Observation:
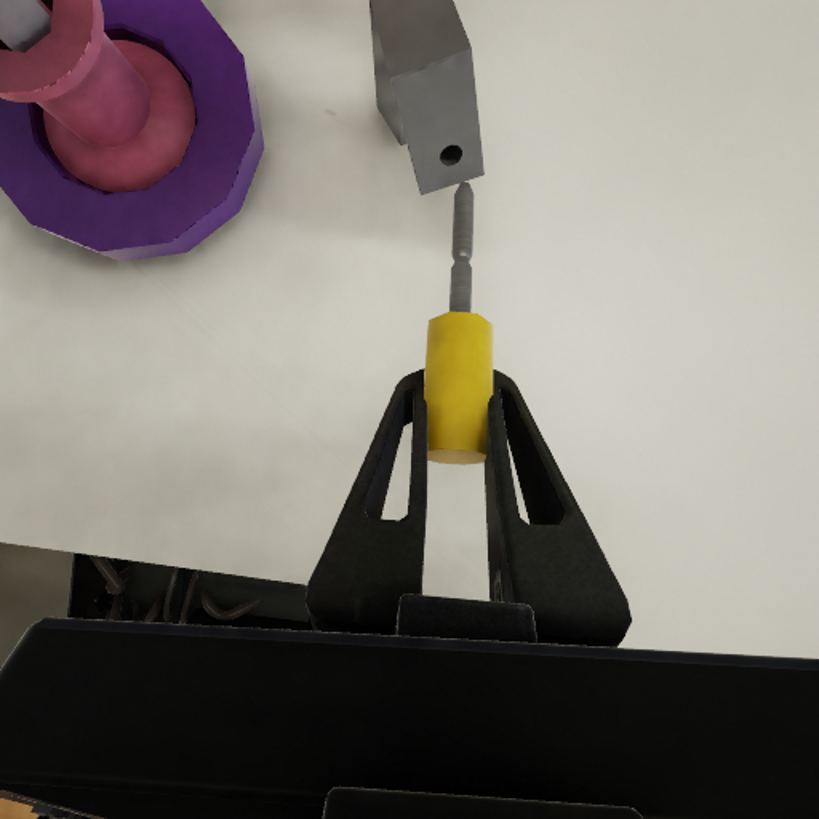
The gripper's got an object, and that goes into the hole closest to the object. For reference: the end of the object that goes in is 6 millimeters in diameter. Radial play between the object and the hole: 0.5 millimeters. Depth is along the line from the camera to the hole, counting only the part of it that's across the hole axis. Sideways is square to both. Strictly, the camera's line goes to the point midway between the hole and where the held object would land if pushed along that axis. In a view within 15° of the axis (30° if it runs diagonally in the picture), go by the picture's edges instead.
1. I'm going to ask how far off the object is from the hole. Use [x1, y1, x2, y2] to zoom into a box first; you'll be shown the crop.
[390, 110, 560, 280]
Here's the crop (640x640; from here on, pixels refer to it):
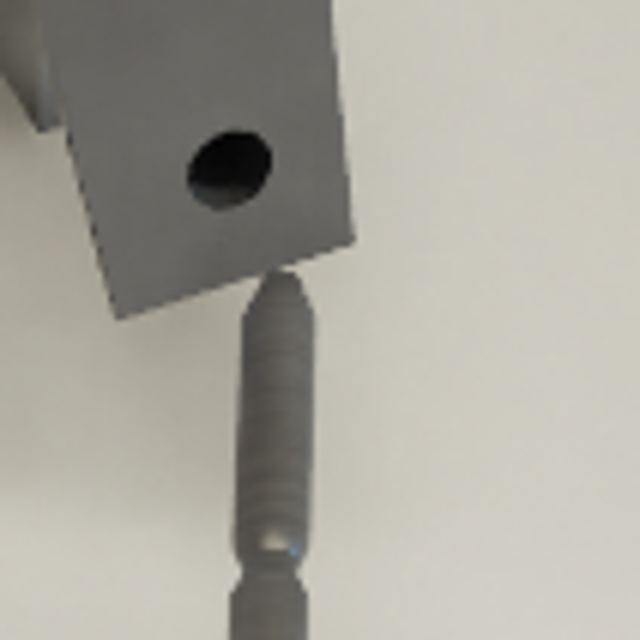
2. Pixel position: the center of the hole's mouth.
[229, 170]
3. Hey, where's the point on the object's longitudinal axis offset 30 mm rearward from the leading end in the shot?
[268, 607]
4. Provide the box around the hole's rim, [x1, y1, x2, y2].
[187, 130, 272, 209]
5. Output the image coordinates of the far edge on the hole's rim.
[240, 205]
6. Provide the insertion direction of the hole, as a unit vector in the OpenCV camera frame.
[-0.17, -0.90, 0.41]
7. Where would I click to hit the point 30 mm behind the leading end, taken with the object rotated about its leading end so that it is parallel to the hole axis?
[370, 571]
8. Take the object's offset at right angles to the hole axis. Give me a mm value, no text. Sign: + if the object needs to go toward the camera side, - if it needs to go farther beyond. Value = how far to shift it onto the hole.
2
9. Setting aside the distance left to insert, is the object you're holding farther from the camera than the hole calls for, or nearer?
Farther
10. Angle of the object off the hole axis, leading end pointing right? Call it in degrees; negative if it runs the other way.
14.9
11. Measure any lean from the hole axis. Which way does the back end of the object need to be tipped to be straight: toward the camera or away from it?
The back end needs to be tipped toward the camera.
